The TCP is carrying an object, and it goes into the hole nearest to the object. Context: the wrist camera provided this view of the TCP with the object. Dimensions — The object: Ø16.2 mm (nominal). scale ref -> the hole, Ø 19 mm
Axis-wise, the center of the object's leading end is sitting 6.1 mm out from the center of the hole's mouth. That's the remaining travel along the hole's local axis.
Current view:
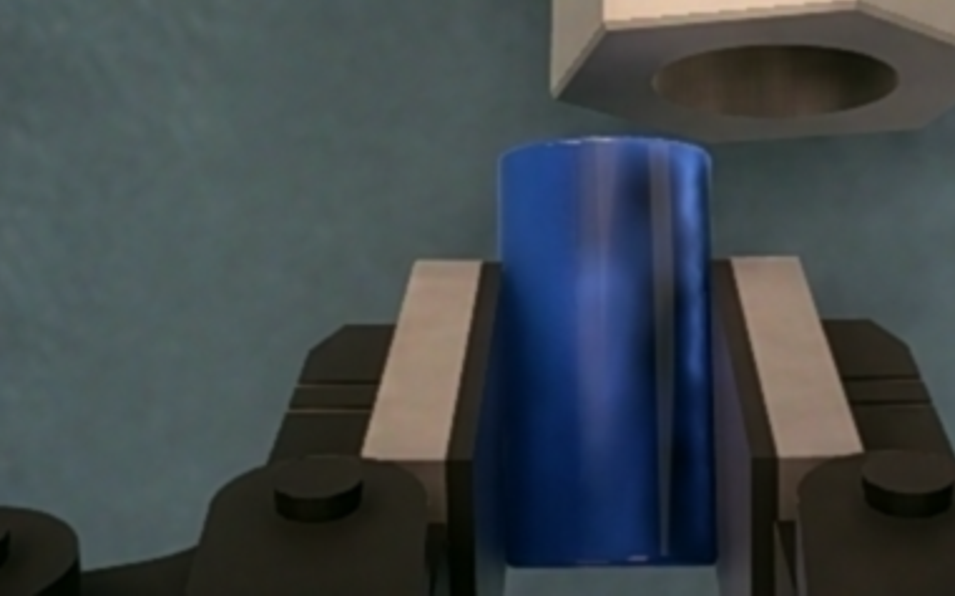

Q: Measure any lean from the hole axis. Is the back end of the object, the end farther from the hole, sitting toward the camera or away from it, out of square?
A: Away from it
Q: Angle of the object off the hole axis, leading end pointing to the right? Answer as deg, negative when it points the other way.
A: -1
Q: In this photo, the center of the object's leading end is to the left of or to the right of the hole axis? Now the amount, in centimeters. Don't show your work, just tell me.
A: 1.32 cm left
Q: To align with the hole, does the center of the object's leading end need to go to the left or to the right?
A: Right
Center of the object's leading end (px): [603, 157]
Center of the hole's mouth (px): [775, 83]
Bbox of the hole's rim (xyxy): [652, 44, 899, 117]
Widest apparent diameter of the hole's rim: 247 px
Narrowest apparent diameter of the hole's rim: 73 px
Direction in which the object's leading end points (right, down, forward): [-0.01, -0.96, 0.27]
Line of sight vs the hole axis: 73°
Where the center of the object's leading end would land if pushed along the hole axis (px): [604, 81]
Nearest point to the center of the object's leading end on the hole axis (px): [776, 159]
